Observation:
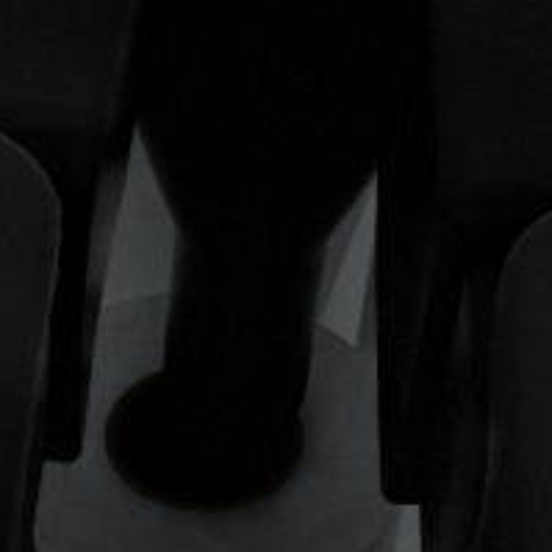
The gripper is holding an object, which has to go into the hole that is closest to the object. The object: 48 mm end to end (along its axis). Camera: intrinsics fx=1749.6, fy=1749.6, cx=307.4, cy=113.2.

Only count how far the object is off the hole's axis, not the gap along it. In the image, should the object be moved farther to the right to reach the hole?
No

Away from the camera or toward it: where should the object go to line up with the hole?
Toward it

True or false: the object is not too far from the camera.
False
